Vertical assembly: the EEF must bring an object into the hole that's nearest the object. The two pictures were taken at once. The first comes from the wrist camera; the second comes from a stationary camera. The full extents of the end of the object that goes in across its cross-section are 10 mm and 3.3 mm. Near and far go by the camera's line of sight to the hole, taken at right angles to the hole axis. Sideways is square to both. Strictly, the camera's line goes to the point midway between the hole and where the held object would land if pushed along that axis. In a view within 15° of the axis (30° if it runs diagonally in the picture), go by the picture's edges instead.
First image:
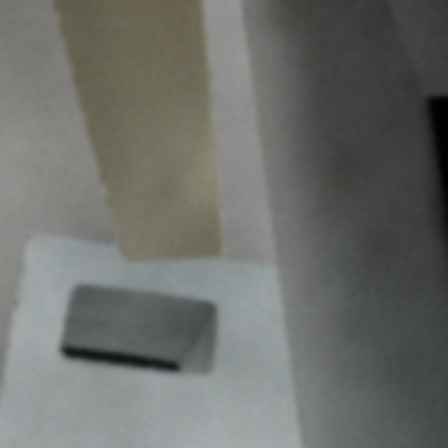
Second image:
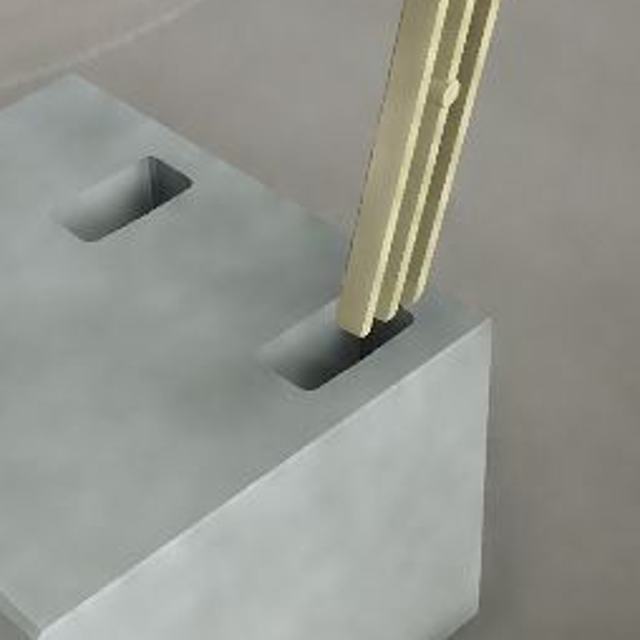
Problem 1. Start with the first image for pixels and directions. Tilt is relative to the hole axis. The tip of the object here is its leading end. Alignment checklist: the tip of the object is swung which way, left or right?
right
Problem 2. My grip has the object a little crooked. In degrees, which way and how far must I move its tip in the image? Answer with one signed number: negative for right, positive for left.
13°
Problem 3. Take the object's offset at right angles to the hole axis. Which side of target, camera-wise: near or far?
Far.
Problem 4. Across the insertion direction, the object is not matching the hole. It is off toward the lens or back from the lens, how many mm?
Back from the lens, 6.8 mm.
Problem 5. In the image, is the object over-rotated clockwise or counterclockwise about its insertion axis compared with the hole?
counterclockwise
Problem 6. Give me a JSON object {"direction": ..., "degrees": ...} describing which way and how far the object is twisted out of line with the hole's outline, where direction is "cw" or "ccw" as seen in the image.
{"direction": "ccw", "degrees": 8}
